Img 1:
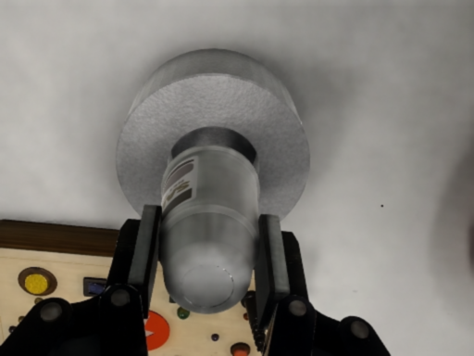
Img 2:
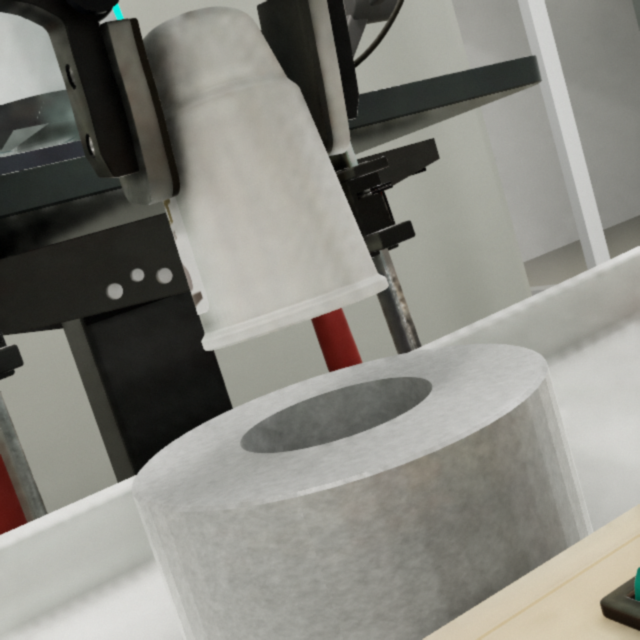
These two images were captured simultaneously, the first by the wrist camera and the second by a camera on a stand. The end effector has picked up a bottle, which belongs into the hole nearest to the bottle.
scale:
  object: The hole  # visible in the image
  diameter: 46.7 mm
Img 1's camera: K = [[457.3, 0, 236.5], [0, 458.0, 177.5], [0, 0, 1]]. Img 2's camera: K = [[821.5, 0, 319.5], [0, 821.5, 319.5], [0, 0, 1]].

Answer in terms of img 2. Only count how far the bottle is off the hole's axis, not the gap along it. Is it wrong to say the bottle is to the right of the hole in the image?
Yes
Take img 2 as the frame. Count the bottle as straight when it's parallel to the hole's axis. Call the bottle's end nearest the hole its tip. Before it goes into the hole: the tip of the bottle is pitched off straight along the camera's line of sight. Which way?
Toward the lens
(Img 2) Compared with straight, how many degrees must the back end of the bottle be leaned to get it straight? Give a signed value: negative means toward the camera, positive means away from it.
-4°
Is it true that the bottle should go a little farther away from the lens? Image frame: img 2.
No
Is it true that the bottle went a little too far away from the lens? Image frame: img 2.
Yes
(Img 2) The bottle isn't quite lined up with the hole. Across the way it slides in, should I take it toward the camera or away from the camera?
toward
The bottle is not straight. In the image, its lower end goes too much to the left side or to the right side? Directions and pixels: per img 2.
right
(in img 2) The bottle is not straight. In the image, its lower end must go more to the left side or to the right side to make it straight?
left
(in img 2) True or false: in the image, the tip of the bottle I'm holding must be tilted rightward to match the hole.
False
